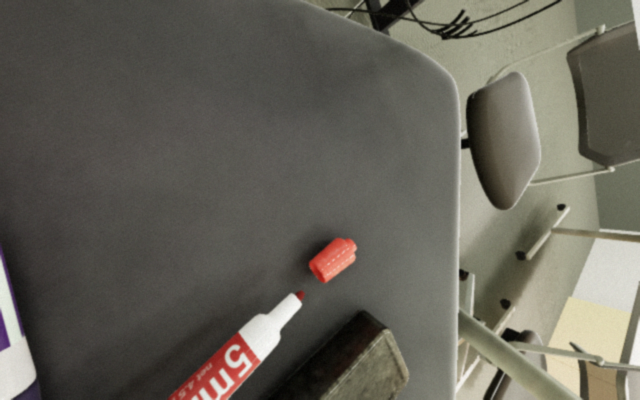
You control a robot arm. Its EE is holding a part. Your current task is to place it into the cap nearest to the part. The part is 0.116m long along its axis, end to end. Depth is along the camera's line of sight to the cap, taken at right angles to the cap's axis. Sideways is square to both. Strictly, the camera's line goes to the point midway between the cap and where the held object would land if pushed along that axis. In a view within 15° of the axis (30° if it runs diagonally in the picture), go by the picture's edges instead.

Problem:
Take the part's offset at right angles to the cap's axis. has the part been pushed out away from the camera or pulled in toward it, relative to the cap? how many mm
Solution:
pulled in toward the camera, 6.7 mm
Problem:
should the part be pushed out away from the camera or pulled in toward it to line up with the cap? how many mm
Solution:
pushed out away from the camera, 6.7 mm
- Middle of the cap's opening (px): (316, 272)
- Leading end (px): (303, 292)
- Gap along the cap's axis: 14.4 mm
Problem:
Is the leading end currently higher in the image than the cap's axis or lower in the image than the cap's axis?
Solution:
Lower
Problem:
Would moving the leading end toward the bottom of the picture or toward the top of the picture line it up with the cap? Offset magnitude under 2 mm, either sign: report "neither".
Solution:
Up
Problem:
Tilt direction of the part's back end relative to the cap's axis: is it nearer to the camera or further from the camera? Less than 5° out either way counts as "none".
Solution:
none
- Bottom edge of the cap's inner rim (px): (324, 282)
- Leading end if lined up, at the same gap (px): (297, 288)
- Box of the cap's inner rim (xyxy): [309, 263, 324, 282]
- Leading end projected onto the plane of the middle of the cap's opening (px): (323, 275)
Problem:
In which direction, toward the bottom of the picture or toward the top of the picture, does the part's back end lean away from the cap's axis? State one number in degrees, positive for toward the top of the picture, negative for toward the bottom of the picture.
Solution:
-5.3
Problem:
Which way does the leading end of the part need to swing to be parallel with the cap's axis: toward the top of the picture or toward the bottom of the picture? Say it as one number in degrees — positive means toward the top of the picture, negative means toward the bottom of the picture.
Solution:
-5.3
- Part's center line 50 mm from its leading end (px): (221, 375)
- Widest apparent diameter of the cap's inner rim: 23 px
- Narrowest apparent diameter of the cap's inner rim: 6 px
